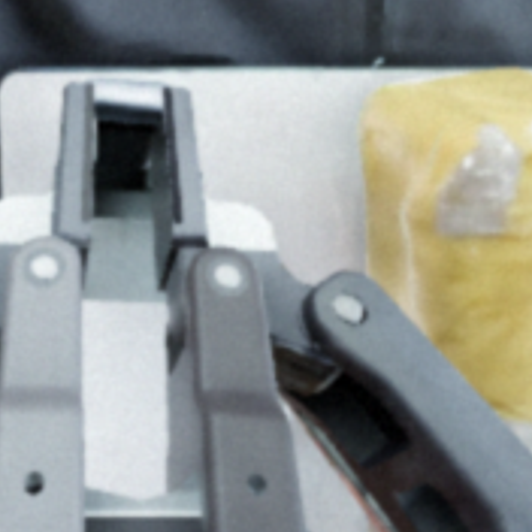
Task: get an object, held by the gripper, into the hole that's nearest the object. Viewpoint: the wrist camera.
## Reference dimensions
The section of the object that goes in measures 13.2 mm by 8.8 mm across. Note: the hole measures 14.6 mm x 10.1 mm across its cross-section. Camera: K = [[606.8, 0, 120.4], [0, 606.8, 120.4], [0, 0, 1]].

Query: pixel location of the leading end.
(122,153)
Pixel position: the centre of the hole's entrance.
(118,175)
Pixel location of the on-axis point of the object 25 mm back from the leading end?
(129,91)
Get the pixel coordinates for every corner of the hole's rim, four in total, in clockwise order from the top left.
(88,160), (147,163), (150,191), (87,188)
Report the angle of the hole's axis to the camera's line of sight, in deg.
50 degrees
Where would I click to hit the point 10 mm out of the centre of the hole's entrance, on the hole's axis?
(121,141)
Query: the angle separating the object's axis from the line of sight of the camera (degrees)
31 degrees
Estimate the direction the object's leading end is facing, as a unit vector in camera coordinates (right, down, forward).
[-0.05, 0.55, 0.83]
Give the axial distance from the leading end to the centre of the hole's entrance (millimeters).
3.1 mm
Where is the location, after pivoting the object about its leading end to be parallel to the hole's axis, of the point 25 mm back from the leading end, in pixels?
(131,62)
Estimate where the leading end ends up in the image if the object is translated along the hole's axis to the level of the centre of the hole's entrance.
(121,163)
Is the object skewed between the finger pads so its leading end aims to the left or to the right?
right
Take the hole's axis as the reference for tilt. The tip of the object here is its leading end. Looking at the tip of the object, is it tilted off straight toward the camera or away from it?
Away
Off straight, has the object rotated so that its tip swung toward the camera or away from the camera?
Away from the camera
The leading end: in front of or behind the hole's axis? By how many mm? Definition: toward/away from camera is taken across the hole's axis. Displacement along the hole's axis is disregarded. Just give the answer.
behind, 4.7 mm
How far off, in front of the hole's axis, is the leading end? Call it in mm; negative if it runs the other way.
-4.7
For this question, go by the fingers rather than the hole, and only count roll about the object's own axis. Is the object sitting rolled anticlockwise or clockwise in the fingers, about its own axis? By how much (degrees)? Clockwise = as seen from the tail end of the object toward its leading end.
clockwise, 2 degrees
